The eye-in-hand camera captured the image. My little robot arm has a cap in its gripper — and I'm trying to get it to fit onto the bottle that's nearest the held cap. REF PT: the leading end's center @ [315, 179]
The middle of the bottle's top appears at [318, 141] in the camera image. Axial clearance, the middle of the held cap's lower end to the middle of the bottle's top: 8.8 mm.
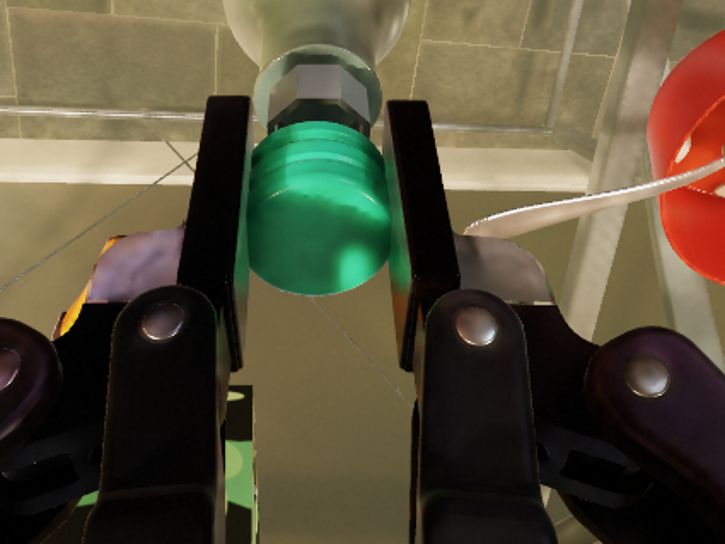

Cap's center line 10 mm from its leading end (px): [316, 218]
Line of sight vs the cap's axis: 39°
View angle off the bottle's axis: 36°
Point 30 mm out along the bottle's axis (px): [319, 260]
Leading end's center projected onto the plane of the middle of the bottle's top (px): [315, 149]
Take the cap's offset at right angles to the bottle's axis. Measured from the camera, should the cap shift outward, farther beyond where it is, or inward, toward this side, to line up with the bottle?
Inward
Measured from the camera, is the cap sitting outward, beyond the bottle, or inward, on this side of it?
Outward
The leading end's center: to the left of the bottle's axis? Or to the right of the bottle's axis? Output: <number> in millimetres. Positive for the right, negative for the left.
-1
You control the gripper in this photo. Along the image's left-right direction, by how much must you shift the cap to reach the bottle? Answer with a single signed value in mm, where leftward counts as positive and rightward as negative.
-1 mm
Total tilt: 1°
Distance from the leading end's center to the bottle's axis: 2 mm
